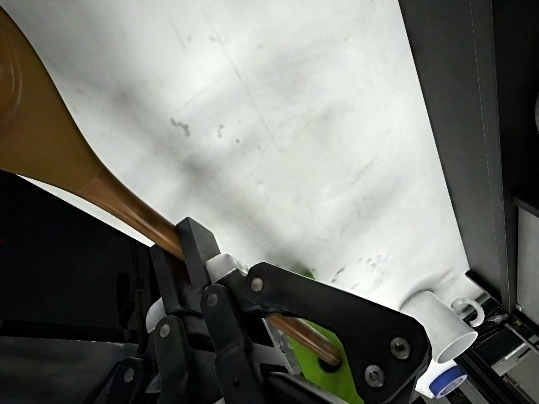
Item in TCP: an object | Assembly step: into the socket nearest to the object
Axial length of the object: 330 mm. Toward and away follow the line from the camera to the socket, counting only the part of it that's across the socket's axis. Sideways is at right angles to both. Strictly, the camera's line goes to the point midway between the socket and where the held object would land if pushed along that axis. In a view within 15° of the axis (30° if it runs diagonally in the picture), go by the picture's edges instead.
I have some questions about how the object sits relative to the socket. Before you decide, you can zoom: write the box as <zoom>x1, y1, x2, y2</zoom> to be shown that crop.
<zoom>270, 300, 370, 400</zoom>
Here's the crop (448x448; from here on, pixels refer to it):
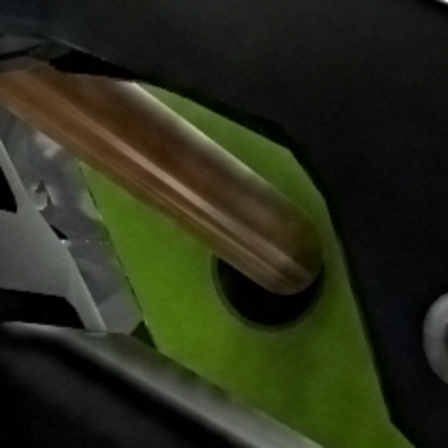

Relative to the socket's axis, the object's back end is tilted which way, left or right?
left

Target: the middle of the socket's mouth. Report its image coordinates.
[267, 268]

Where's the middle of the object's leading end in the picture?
[287, 250]

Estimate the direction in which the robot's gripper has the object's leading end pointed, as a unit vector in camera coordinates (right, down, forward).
[0.50, 0.58, 0.64]

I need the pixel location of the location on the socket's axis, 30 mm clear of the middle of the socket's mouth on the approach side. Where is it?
[233, 211]

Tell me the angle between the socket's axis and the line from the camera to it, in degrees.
21 degrees

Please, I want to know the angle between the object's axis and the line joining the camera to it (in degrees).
24 degrees

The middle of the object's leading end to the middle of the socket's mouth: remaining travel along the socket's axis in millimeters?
4.4 mm

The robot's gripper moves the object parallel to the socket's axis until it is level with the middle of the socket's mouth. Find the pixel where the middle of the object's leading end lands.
[291, 258]

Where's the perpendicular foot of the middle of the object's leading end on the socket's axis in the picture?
[262, 260]

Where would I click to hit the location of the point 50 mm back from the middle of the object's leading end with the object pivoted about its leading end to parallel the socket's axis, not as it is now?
[229, 147]
